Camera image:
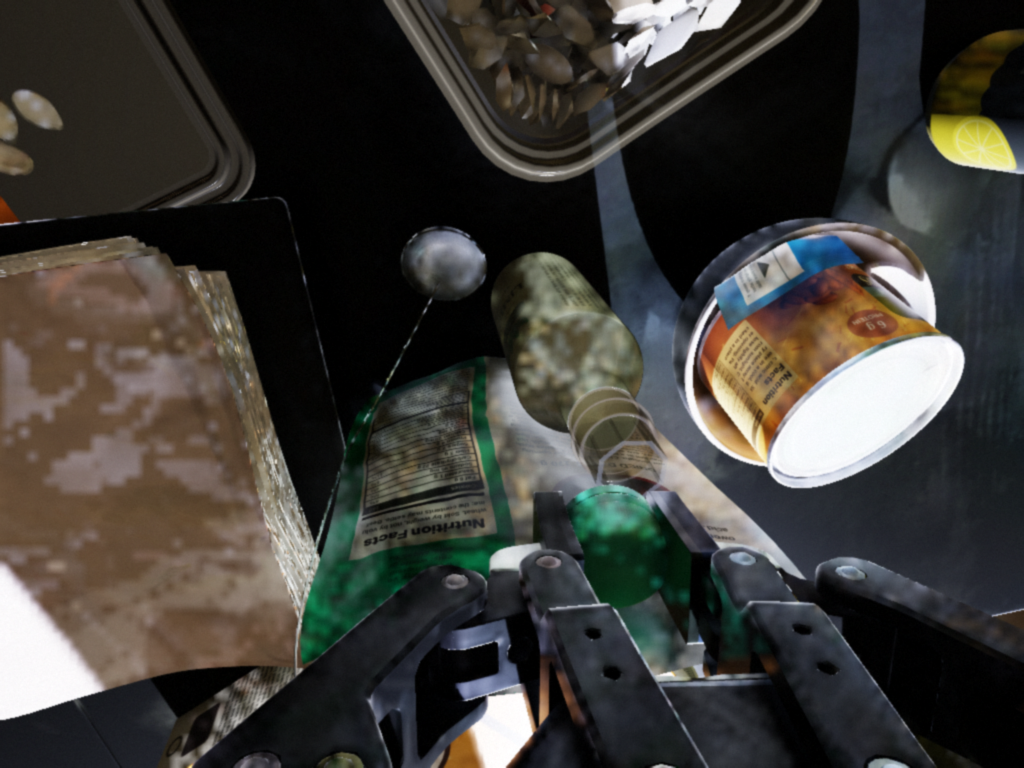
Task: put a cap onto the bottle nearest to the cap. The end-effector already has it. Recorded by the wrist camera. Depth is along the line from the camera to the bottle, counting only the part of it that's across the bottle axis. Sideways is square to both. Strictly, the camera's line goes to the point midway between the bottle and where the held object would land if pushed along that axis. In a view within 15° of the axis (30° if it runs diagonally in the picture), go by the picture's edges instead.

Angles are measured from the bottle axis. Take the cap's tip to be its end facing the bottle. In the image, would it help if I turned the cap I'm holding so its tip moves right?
No
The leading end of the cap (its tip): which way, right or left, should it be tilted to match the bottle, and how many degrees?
Left, 4.2°
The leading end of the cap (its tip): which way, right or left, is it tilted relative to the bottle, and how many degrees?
Right, 4.2°
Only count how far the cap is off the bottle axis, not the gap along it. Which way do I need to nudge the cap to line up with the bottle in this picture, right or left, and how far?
Right, 12.3 mm
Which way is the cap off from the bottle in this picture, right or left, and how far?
Left, 12.3 mm
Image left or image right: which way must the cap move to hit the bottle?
Image right
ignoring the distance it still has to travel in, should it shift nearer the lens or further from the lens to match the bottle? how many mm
nearer the lens, 3.1 mm
